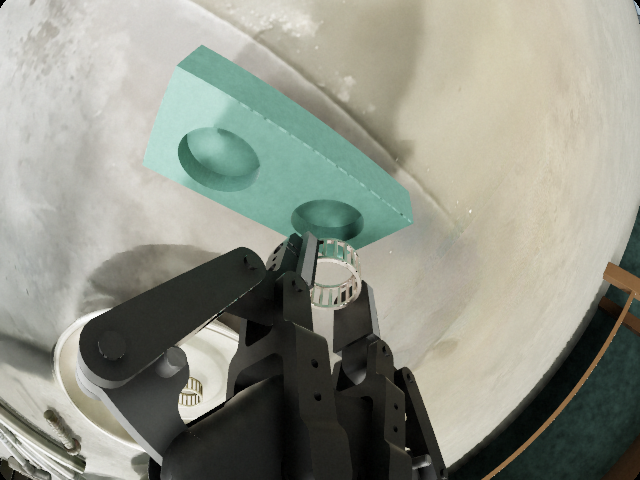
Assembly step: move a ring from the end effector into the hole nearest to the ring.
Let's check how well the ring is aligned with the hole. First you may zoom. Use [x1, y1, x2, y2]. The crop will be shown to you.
[230, 170, 410, 350]
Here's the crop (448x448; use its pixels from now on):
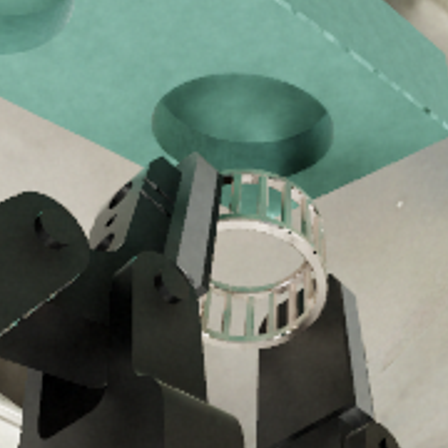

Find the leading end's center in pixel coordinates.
(245,235)

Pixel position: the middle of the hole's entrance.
(242,133)

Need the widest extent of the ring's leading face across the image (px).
156

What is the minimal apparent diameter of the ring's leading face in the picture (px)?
126

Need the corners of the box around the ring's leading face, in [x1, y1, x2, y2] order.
[167, 167, 324, 294]

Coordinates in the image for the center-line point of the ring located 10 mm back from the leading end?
(243,264)

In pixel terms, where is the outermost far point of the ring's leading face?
(240,294)

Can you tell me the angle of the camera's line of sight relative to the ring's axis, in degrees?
36

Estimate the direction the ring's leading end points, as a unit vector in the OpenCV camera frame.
[0.07, -0.51, 0.85]

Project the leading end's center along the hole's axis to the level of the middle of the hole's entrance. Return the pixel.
(250,168)

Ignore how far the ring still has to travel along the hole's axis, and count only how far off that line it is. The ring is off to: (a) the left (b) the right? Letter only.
b

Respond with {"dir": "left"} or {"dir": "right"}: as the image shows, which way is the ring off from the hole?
{"dir": "right"}

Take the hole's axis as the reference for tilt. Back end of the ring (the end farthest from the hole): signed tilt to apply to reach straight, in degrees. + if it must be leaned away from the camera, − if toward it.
27°

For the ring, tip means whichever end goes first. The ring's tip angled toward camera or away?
away

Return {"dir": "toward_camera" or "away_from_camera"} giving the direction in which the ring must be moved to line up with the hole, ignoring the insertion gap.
{"dir": "toward_camera"}

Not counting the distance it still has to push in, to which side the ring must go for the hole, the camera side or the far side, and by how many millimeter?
To the camera side, 13.4 mm.
